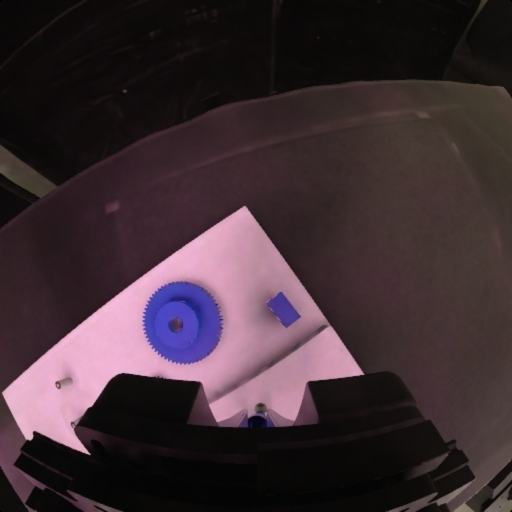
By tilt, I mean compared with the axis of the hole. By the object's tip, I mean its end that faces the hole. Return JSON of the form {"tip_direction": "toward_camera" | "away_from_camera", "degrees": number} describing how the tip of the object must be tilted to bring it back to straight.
{"tip_direction": "toward_camera", "degrees": 15}
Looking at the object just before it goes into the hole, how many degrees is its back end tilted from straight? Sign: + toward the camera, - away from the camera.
+15°
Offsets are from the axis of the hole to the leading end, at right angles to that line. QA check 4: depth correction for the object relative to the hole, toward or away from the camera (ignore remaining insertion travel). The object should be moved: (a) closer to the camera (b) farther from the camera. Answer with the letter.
a
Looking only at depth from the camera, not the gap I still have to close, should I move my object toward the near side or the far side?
Toward the near side.
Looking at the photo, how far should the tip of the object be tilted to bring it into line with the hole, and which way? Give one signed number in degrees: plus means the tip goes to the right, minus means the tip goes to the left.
-4°
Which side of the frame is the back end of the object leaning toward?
Left
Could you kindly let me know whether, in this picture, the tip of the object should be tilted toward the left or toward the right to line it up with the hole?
The tip should be tilted toward the left.
